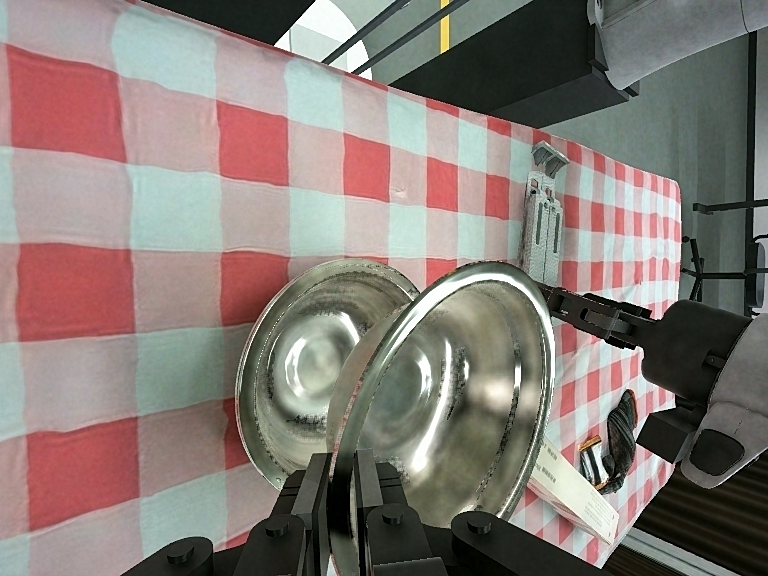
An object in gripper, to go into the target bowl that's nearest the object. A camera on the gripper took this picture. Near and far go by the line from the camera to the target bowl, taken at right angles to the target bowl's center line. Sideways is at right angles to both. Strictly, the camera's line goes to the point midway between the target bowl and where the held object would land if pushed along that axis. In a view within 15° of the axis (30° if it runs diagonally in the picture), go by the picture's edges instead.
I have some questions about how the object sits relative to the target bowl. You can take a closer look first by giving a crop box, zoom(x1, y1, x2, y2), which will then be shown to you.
zoom(110, 136, 550, 576)
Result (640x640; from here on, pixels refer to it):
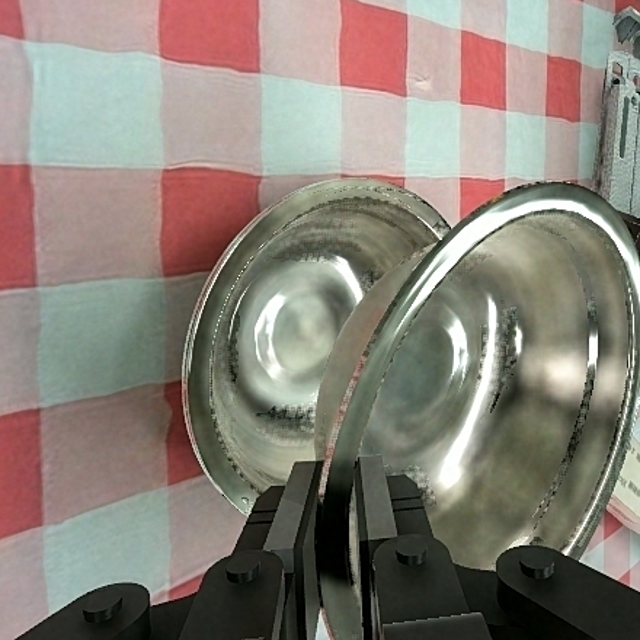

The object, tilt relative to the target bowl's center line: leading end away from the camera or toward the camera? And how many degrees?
toward, 5°

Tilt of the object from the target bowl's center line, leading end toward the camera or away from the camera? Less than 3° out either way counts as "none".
toward

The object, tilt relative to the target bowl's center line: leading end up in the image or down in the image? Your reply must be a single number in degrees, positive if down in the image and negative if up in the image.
-6

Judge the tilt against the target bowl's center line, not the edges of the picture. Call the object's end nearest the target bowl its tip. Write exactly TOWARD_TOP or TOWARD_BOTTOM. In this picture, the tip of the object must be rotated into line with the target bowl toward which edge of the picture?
TOWARD_BOTTOM

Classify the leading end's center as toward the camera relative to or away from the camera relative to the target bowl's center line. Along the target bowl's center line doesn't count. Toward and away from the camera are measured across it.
toward

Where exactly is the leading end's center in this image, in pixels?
[416, 374]

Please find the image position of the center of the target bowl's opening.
[360, 353]

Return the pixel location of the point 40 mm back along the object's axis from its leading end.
[518, 426]

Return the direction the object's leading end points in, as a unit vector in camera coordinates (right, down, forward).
[-0.66, -0.15, 0.73]

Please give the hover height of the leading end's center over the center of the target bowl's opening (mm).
39 mm

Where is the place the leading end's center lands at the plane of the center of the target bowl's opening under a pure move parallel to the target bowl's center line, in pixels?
[347, 350]

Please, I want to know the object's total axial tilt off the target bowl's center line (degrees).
8°
